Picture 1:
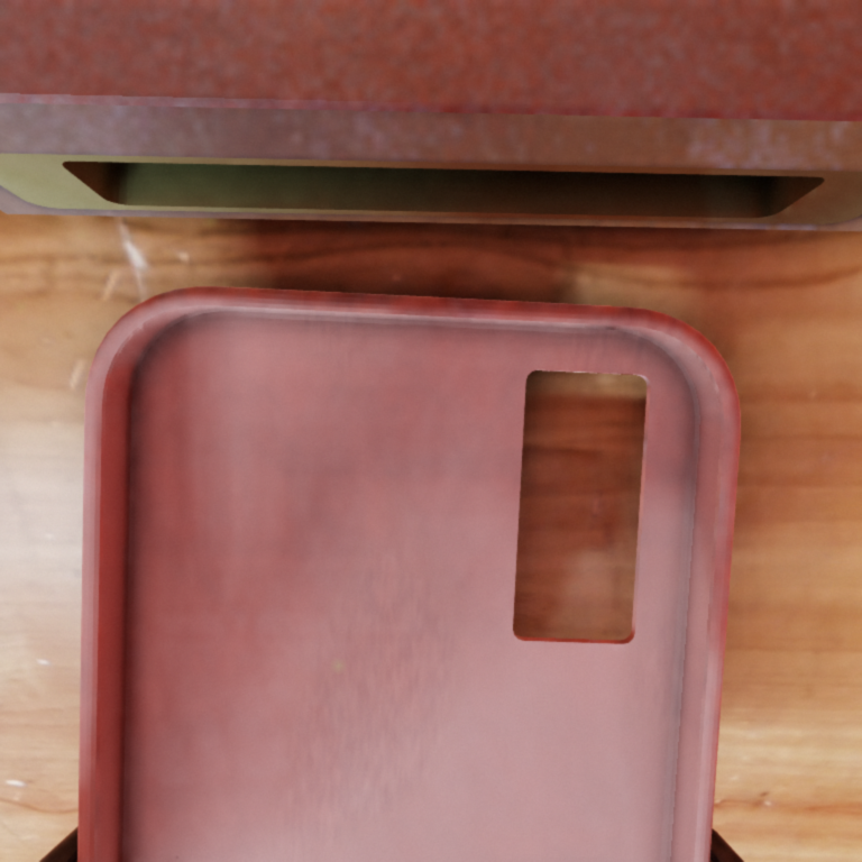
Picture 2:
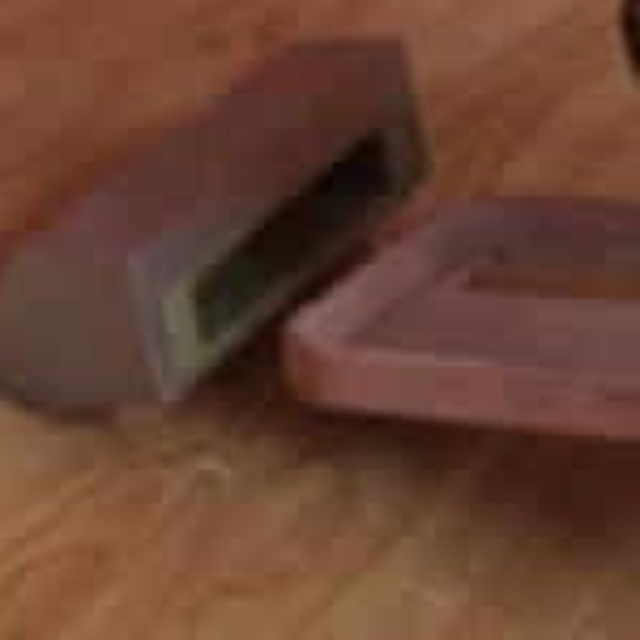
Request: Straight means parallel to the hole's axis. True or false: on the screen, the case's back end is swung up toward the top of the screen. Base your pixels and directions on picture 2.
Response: False
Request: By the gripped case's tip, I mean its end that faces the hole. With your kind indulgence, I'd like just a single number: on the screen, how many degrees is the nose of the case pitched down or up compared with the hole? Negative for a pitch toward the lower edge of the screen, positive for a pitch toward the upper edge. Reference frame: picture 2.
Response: +5°
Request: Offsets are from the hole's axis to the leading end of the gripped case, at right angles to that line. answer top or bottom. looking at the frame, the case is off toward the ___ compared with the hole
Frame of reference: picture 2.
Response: bottom
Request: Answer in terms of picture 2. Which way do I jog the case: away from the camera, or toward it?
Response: toward
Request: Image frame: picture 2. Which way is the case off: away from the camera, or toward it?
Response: away
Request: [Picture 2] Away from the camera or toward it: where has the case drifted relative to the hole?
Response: Away from it
